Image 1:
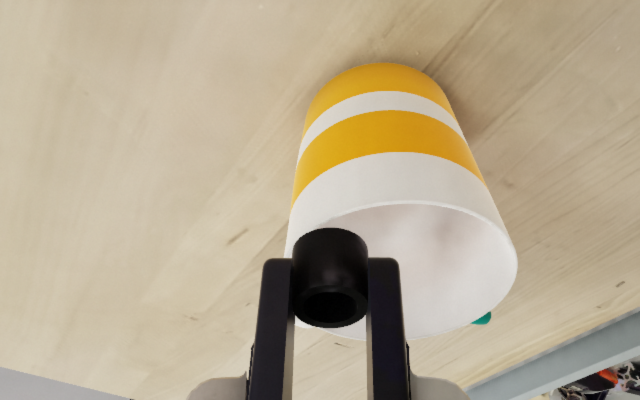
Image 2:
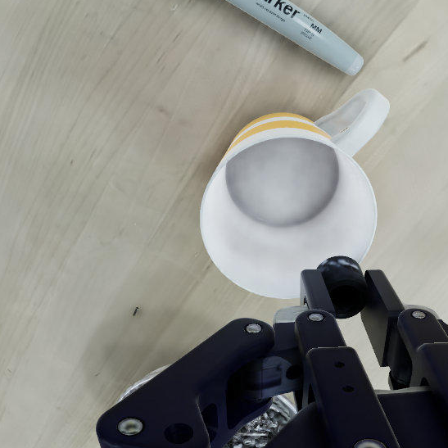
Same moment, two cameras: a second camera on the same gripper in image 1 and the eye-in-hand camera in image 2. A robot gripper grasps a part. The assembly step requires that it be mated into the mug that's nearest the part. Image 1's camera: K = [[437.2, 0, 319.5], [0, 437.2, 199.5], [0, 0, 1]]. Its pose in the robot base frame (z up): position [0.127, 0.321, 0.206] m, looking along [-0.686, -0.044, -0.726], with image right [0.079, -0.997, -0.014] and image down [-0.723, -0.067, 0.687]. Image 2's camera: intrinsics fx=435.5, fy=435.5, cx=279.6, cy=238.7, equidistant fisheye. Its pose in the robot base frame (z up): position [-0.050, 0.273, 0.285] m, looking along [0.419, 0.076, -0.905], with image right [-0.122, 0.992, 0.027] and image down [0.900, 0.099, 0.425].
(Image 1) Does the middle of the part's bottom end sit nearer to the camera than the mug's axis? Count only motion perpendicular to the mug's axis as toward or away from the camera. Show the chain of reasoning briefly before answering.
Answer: Image 1: leading end at [330, 253], mug at [396, 283]
Image 2: leading end at [337, 277], mug at [289, 223]
Let g be the gap along the axis, d the offset away from image 1's camera, and s the offset to the right in image 1
s ≈ -18.3 mm
In image 1 it looks -9.6 mm out along the axis: 0.82 g + 0.58 d + 0.05 s = -9.6
In image 2 it looks 24.5 mm out along the axis: 0.39 g - 0.92 d - 0.04 s = 24.5
Solving: g = 5.9 mm, d = -23.3 mm
So: yes
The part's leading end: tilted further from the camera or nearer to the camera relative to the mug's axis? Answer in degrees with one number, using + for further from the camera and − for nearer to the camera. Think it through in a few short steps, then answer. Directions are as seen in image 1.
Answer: Leading end at [330, 253]
10 mm back along its center line: [330, 283]
If it were straight, that would be at [330, 284]
The difference has a component of 0.4 px nearer to the camera
At about 2.38 px/mm, that's 0.4 / 2.38 = 0.2 mm
Its back end leans asin(0.2 / 10) = 1° that way, so its leading end points further from the camera
So: 1
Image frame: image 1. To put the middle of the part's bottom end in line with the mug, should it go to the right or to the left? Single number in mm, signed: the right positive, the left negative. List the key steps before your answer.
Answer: Leading end at [330, 253], mug at [396, 283]
Gap along the axis ≈ 5.8 mm
Pushed straight in, it lands at [329, 237]
Its miss has a component of 62.3 px to the left
Scale that way ≈ 3.4 px/mm
Offset = 62.3 / 3.4 = 18.3 mm
So: 18.3
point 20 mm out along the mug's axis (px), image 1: [404, 342]
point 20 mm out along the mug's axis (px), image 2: [291, 245]
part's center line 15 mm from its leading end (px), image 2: [343, 297]
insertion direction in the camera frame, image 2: [-0.03, -0.42, 0.90]
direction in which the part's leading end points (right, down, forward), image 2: [-0.03, -0.44, 0.90]
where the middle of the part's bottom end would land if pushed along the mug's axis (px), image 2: [335, 270]
